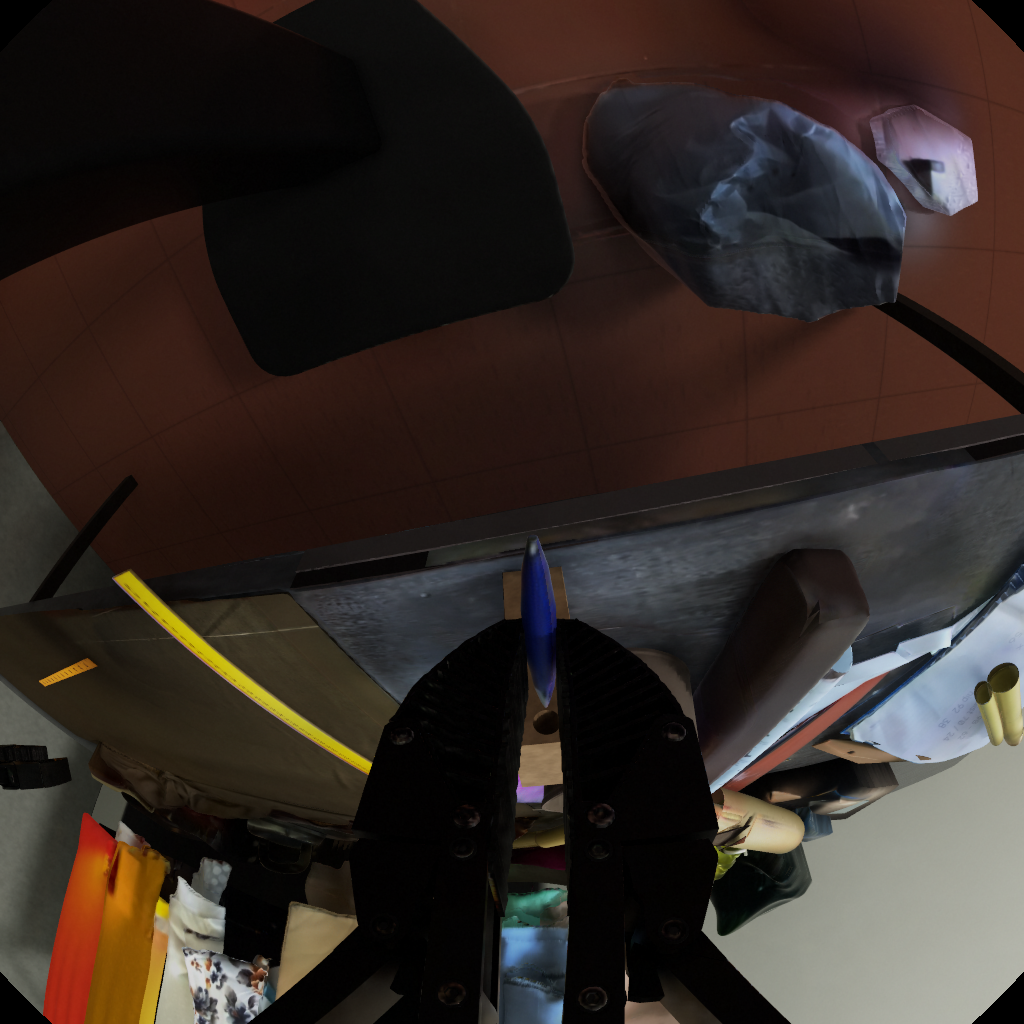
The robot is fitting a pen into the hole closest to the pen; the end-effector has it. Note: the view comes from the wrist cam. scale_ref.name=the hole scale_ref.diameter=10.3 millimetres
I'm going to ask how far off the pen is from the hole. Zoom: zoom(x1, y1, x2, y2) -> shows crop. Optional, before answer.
zoom(490, 650, 590, 750)
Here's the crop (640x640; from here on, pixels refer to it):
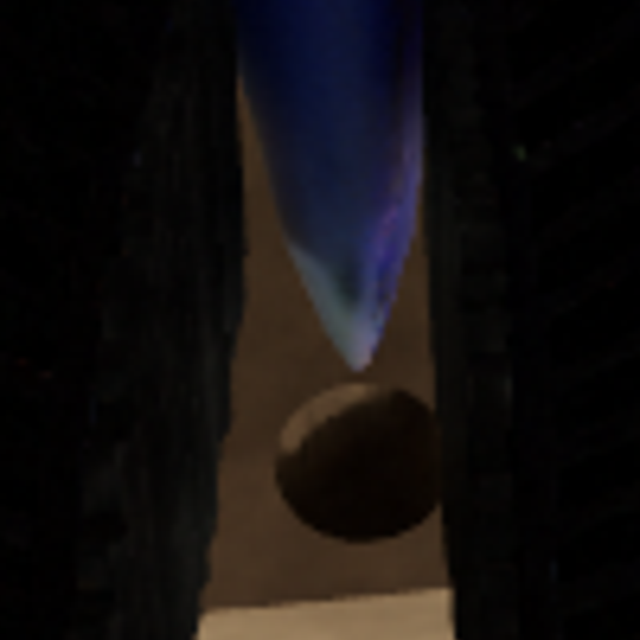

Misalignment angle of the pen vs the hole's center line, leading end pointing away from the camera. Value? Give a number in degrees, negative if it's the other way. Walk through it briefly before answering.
Leading end at [357, 359]
30 mm back along its center line: [339, 101]
If it were straight, that would be at [334, 91]
The difference has a component of 10.0 px towards the camera
At about 17.44 px/mm, that's 10.0 / 17.44 = 0.6 mm
Its rear end leans asin(0.6 / 30) = 1° that way, so its leading end points away from the camera
So: 1

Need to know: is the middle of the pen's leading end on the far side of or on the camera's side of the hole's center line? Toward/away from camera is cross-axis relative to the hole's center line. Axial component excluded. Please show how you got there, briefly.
Leading end at [357, 359], hole at [364, 462]
Gap along the axis ≈ 6.4 mm
Pushed straight in, it lands at [361, 406]
Its miss has a component of 55.5 px away from the camera
Scale that way ≈ 15.27 px/mm
Offset = 55.5 / 15.27 = 3.6 mm
So: Far side
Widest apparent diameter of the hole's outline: 180 px
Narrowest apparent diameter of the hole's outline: 157 px
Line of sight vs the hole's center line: 24°
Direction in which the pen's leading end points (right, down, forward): [0.09, 0.75, 0.66]
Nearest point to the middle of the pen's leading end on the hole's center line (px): [360, 416]
